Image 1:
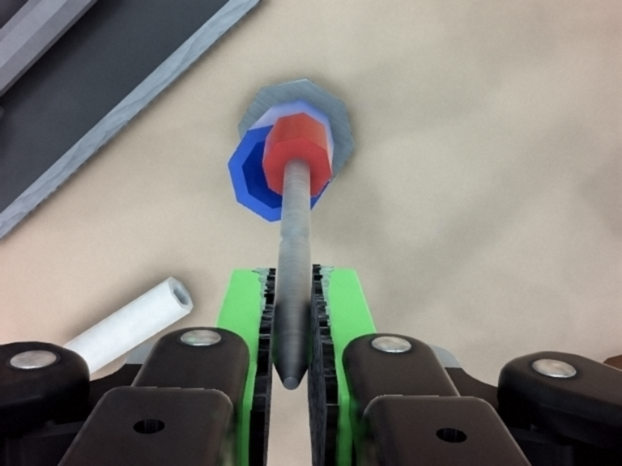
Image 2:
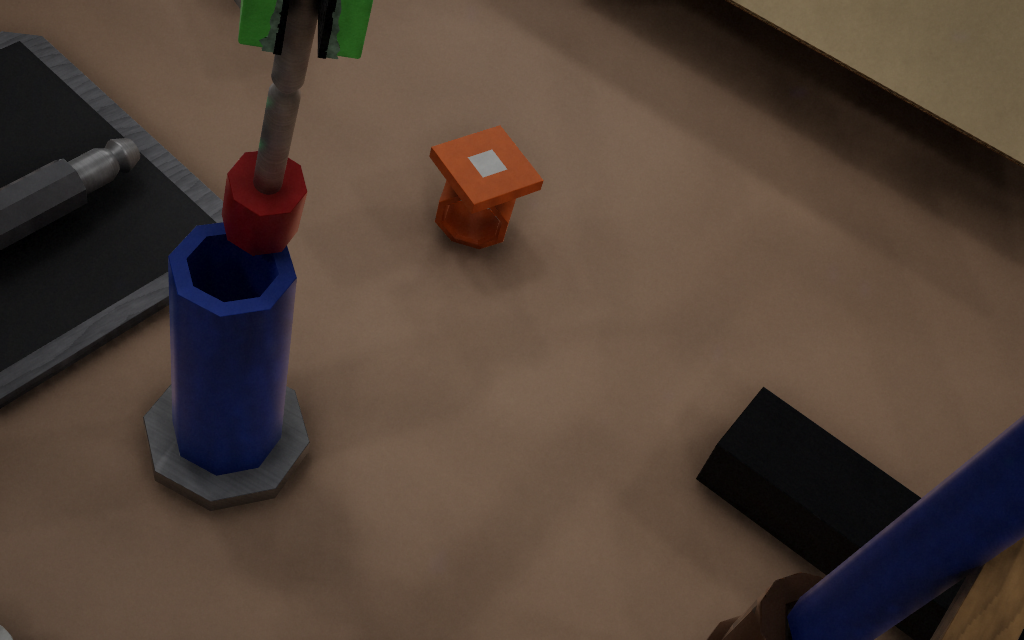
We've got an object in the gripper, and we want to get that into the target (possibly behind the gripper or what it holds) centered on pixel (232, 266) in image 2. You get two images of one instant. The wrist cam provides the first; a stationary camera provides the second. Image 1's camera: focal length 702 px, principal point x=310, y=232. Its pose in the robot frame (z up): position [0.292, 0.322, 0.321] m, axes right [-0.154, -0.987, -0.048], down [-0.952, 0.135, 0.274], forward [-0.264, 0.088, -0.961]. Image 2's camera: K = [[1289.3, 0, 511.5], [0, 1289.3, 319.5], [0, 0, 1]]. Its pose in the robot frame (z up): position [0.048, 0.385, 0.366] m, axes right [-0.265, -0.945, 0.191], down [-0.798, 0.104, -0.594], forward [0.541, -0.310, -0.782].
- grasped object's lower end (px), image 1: x=298, y=142
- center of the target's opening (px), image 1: x=278, y=173
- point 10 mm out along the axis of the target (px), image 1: x=275, y=179
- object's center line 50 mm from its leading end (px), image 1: x=295, y=217
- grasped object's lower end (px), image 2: x=259, y=223
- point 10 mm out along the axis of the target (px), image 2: x=233, y=241
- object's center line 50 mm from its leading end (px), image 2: x=280, y=116
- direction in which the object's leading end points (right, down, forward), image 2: [-0.26, 0.41, 0.87]
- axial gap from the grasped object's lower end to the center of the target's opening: 5 mm
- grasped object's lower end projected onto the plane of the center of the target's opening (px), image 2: x=258, y=235
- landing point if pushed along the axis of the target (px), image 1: x=299, y=140

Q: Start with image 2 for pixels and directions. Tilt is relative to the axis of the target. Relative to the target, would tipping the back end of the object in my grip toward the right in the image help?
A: No

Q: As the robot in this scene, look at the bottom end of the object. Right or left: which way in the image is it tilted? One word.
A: left

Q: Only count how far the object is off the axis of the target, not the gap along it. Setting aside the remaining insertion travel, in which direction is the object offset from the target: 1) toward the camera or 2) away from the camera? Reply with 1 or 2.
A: 2

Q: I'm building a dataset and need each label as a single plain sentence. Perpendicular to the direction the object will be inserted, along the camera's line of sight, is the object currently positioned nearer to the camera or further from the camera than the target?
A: It is positioned further from the camera.

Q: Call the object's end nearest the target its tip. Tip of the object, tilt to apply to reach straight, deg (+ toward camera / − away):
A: 12°

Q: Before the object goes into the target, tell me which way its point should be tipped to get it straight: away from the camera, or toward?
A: Toward

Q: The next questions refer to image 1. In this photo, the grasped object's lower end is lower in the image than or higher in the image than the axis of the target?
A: higher

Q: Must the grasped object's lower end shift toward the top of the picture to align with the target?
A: no
